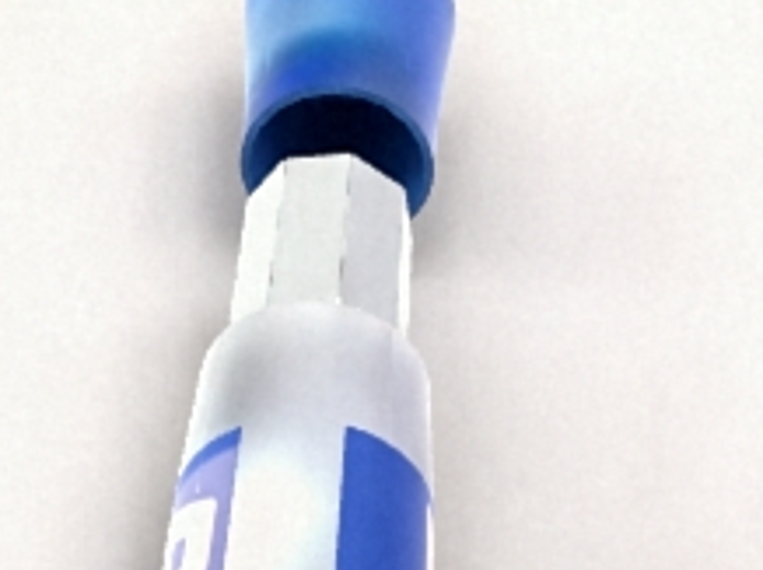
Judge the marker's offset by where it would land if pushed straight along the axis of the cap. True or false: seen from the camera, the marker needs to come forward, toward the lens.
False
